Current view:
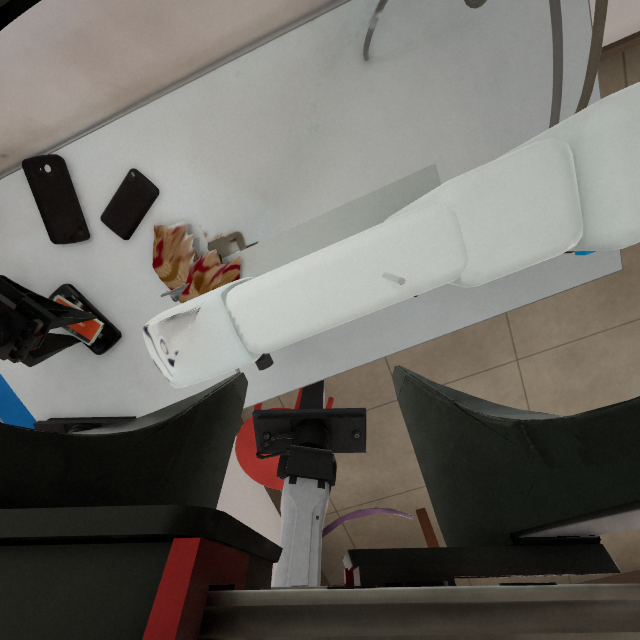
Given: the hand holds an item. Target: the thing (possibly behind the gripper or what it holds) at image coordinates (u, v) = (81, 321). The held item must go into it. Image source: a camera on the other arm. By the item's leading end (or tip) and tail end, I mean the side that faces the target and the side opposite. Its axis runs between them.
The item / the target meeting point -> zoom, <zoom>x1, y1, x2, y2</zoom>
<zoom>20, 250, 140, 370</zoom>
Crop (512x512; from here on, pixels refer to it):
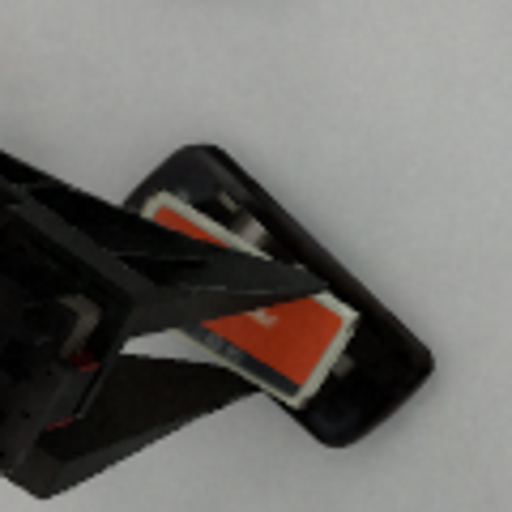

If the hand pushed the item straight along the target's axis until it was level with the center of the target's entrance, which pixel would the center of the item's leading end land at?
(251, 296)

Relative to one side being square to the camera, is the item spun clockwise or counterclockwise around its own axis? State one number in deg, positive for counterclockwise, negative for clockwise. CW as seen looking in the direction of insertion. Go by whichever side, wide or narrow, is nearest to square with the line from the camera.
31

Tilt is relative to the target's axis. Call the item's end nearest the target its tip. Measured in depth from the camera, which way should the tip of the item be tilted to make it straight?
Toward the camera

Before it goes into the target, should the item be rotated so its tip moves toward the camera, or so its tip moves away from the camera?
It should be rotated so its tip moves toward the camera.

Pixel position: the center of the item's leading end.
(235, 300)

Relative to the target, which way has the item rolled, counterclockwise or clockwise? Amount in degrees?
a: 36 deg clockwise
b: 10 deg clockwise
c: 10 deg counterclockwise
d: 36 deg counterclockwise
c

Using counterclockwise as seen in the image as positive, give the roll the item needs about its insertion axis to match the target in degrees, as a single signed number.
-10

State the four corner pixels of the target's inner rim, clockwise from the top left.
(218, 184), (383, 342), (303, 420), (139, 267)

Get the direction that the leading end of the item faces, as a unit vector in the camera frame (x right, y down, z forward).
[-0.04, -0.31, 0.95]

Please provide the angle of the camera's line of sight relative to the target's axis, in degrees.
48

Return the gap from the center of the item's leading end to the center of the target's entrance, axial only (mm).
6.9

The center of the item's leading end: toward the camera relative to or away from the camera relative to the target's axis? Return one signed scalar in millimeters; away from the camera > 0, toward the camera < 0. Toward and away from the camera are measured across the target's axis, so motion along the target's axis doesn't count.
2.7

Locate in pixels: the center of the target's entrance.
(262, 305)

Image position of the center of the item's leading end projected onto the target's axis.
(246, 309)

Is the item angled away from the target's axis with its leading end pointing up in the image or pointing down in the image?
up
